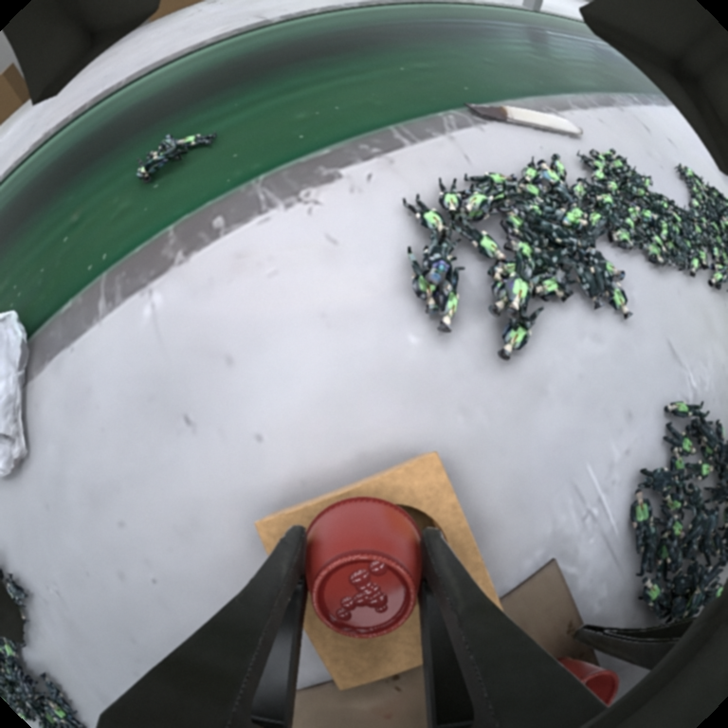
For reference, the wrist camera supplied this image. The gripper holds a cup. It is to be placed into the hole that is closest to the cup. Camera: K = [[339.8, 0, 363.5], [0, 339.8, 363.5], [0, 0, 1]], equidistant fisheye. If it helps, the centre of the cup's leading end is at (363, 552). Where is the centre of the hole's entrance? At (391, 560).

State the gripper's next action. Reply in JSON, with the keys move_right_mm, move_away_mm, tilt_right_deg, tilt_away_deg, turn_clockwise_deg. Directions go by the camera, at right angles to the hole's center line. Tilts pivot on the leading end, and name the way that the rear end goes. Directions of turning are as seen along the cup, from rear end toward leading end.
{"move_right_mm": 8.6, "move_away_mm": 6.1, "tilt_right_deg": 1, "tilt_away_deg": -6, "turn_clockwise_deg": 0}
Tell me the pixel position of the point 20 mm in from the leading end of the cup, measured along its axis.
(363, 579)
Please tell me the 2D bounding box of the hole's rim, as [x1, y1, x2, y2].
[331, 504, 449, 611]
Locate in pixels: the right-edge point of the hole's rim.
(448, 547)
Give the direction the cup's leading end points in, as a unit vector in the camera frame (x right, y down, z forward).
[-0.01, 0.17, 0.99]
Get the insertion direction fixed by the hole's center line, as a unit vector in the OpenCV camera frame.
[-0.01, 0.28, 0.96]
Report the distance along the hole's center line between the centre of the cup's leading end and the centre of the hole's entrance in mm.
5.4 mm
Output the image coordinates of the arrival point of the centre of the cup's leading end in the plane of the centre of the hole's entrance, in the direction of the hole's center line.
(363, 548)
